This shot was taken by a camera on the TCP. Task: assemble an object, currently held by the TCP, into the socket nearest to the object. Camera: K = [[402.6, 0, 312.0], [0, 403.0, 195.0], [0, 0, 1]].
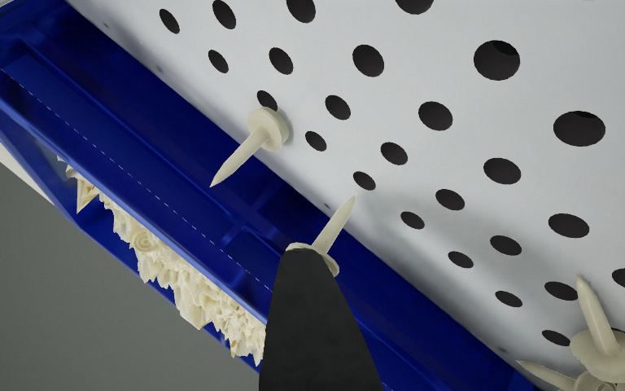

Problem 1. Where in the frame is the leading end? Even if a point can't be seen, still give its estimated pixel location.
[357, 192]
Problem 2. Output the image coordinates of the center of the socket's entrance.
[364, 180]
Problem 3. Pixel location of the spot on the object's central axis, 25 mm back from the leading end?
[323, 242]
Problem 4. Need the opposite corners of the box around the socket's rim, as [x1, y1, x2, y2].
[353, 171, 375, 190]
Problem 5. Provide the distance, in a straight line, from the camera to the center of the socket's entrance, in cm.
15.9 cm
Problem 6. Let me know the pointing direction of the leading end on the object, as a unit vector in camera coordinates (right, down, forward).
[0.52, -0.71, 0.48]
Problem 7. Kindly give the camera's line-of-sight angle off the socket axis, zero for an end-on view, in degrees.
57°
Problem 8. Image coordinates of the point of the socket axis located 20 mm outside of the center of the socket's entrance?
[336, 217]
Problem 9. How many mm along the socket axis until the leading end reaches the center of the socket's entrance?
6.9 mm
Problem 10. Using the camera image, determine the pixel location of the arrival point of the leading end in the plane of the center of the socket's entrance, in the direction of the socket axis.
[366, 180]
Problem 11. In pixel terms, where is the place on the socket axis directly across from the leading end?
[355, 193]
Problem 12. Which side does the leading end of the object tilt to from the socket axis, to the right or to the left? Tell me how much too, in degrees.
left, 2°
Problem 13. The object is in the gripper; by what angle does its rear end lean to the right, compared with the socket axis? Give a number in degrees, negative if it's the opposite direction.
+2
